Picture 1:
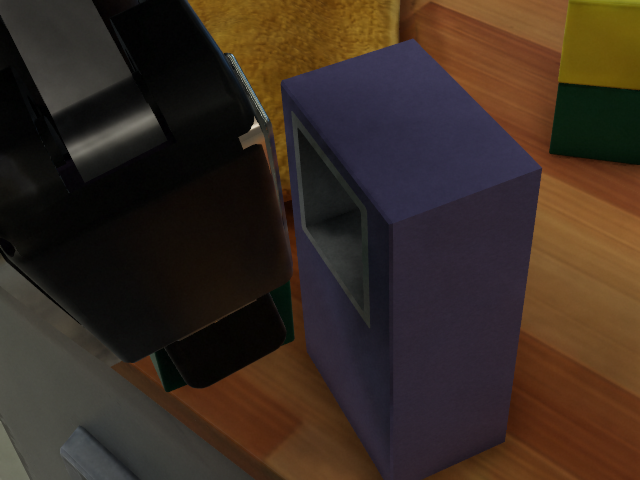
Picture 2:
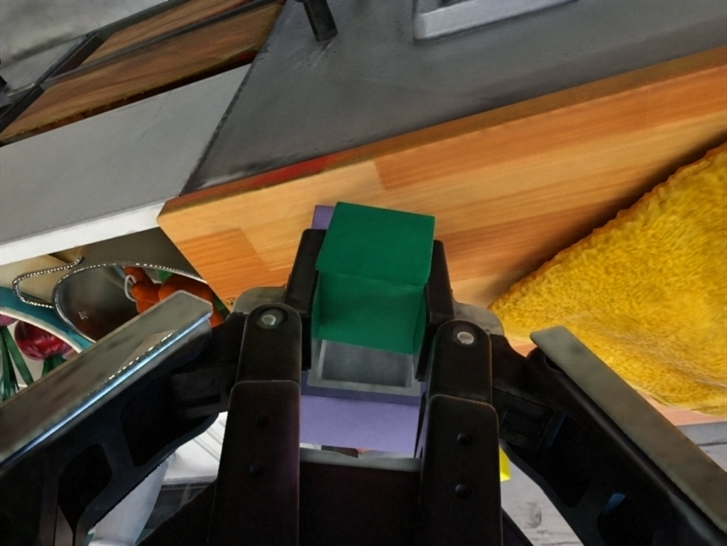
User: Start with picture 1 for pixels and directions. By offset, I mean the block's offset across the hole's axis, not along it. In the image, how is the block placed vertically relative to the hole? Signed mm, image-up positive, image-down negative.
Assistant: -1 mm
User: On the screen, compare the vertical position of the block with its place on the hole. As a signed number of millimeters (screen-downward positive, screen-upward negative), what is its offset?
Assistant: +1 mm
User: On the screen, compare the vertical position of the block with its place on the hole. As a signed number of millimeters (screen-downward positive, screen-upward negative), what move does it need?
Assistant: -1 mm
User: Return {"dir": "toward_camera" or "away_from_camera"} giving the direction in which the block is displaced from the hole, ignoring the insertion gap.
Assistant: {"dir": "away_from_camera"}
